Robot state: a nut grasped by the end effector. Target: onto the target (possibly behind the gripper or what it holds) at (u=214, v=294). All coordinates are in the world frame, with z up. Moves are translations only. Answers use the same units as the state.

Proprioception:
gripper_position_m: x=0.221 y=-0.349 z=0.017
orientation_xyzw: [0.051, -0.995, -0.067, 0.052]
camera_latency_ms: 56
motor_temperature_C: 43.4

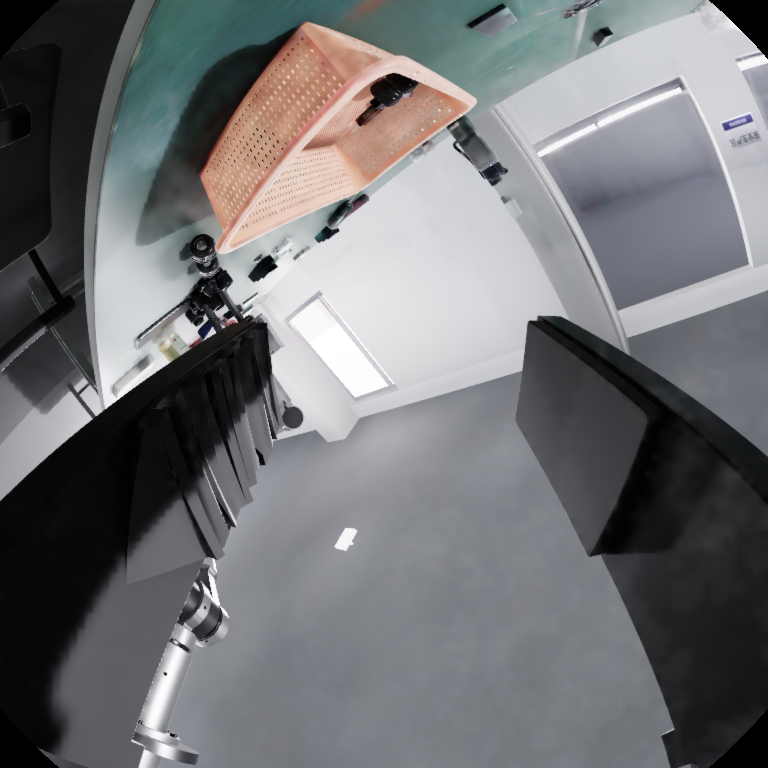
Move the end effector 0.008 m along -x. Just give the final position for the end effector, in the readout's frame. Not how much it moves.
x=0.213 y=-0.349 z=0.017
